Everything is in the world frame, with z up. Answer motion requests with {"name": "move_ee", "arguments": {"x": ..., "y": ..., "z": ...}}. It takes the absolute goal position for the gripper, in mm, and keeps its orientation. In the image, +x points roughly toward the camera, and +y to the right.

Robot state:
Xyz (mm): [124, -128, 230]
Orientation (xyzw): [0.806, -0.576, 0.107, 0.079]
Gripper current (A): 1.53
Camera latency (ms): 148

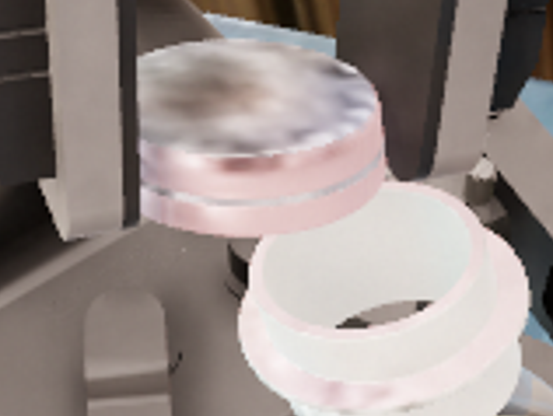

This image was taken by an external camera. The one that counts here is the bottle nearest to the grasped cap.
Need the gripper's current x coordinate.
124 mm
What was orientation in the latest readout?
[0.806, -0.576, 0.107, 0.079]
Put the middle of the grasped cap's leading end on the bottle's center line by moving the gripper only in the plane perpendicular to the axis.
{"name": "move_ee", "arguments": {"x": 126, "y": -118, "z": 230}}
